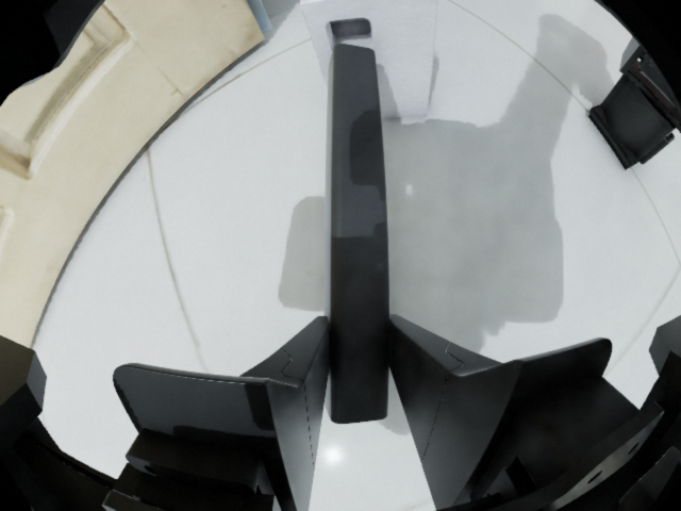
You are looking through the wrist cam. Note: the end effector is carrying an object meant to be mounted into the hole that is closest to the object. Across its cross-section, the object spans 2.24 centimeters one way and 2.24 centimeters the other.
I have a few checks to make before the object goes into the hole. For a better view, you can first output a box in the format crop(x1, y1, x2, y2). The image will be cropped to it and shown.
crop(200, 0, 450, 250)
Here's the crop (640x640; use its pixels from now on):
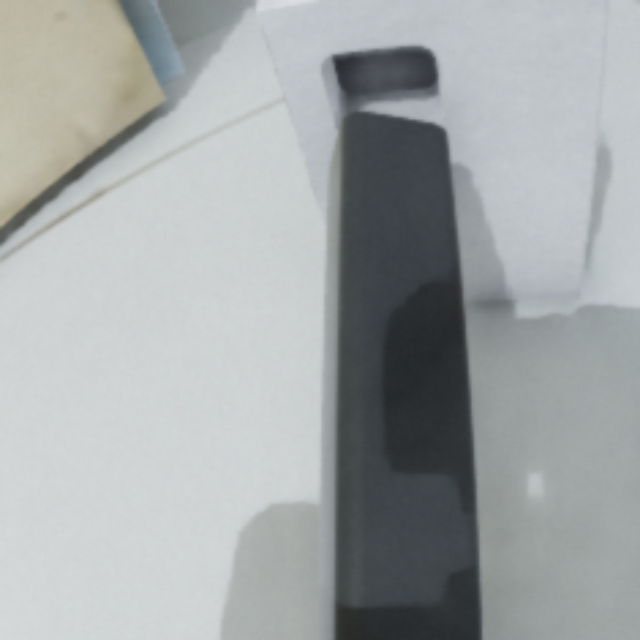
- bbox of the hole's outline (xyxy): [316, 43, 444, 140]
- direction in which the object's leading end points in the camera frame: [0.00, -0.99, 0.15]
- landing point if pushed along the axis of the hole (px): (386, 115)
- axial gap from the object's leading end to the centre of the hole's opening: 15 mm
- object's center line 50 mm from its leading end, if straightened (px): (386, 322)
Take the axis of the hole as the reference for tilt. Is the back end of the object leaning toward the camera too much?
No
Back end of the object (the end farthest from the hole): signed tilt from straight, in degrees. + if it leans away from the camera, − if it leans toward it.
4.1°
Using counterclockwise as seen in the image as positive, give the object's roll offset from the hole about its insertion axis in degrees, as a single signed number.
-21.3
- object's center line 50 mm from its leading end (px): (391, 333)
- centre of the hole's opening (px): (383, 93)
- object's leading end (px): (386, 152)
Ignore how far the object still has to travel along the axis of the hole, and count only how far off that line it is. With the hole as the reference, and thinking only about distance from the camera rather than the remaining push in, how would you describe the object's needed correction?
Closer to the camera
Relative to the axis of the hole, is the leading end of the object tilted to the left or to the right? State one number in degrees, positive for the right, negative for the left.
-1.1
